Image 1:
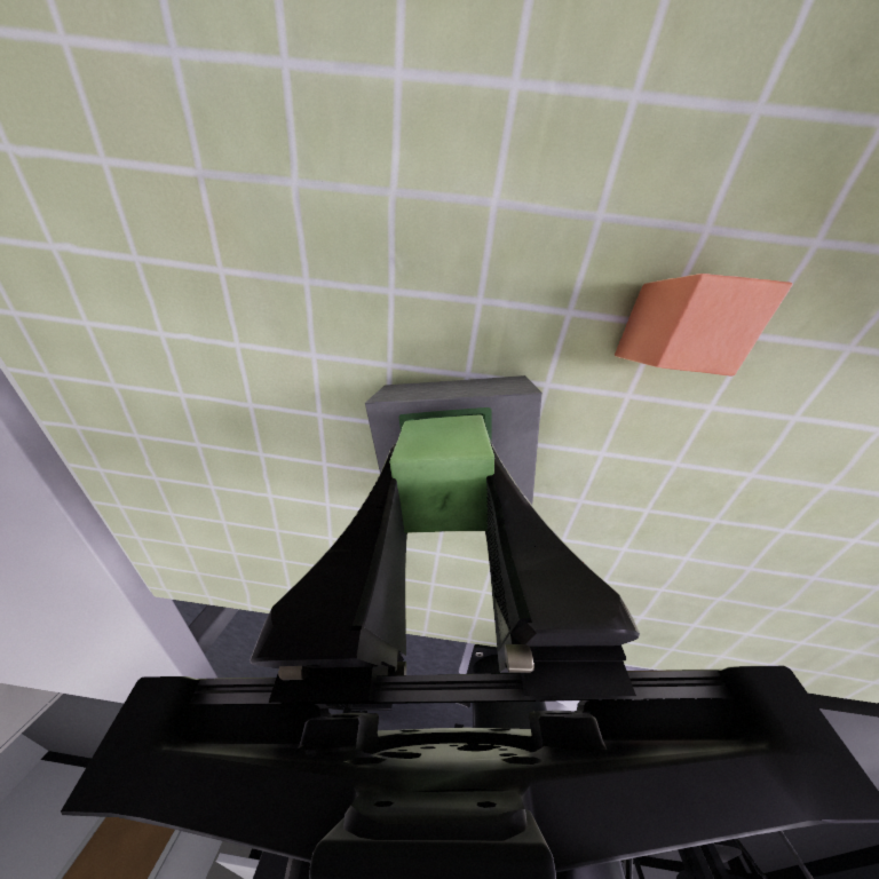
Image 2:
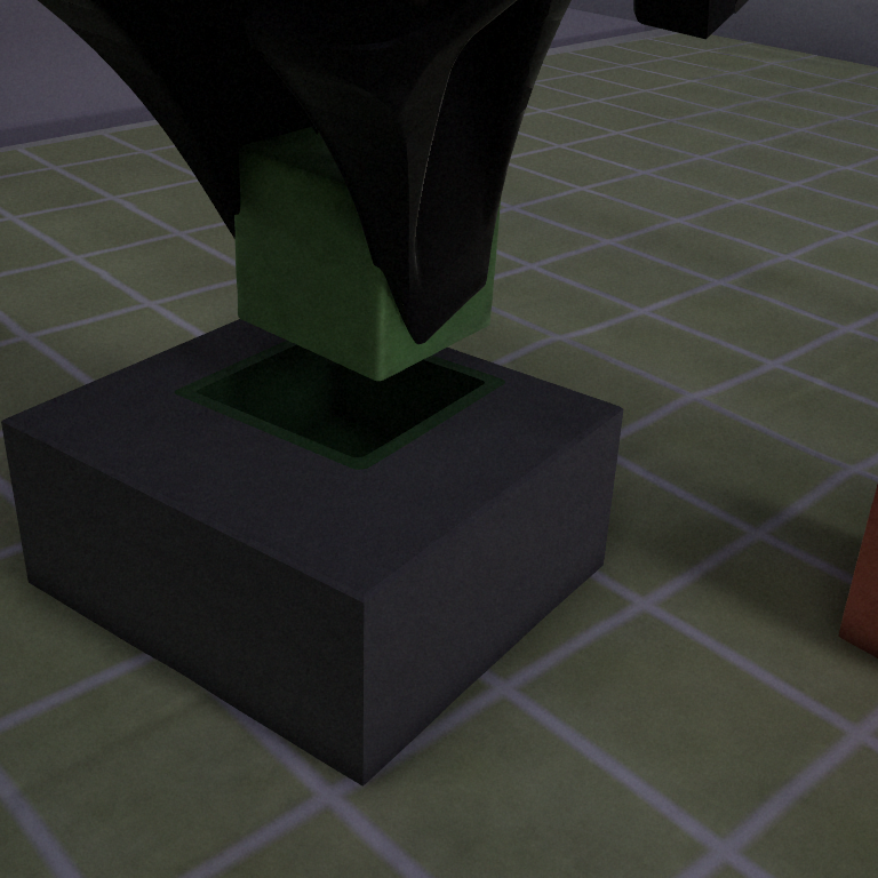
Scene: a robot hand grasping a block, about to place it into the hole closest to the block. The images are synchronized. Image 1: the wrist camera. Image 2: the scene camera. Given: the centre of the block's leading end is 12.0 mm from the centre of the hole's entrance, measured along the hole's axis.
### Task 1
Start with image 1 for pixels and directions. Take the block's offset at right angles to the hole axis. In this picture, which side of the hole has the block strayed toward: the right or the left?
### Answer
It has strayed toward the left.
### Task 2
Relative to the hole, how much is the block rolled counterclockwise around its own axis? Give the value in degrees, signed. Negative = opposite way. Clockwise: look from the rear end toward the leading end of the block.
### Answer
-1
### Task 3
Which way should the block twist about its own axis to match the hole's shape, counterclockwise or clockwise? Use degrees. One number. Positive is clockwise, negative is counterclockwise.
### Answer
-1
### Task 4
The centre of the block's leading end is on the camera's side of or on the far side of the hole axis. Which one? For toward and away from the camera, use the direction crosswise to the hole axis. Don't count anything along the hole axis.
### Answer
camera's side
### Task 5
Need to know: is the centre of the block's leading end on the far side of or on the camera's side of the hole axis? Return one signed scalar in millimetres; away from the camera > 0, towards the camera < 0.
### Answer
-6.3
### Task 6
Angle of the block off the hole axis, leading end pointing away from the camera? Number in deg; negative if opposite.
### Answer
1
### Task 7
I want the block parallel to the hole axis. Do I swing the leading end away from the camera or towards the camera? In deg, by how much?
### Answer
1° towards
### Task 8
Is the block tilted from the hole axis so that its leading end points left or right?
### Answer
left
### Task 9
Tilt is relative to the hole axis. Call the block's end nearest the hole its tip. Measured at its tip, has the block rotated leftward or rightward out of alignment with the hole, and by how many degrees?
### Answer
Leftward, 4°
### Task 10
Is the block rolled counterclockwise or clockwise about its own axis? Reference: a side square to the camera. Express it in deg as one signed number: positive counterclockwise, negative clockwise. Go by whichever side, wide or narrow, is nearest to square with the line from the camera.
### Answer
3
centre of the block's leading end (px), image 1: [444, 451]
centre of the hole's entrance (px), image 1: [446, 451]
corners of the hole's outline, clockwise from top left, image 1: [403, 417], [485, 413], [486, 482], [413, 483]
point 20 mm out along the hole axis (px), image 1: [443, 472]
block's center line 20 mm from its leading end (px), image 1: [444, 474]
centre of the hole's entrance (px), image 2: [343, 386]
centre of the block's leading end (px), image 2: [366, 320]
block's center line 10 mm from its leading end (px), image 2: [368, 272]
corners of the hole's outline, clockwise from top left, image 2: [194, 391], [331, 326], [487, 382], [357, 460]
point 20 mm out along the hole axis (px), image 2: [343, 290]
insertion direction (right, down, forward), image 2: [-0.04, 0.87, 0.49]
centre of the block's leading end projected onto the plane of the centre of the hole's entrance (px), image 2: [365, 376]
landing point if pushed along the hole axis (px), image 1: [446, 440]
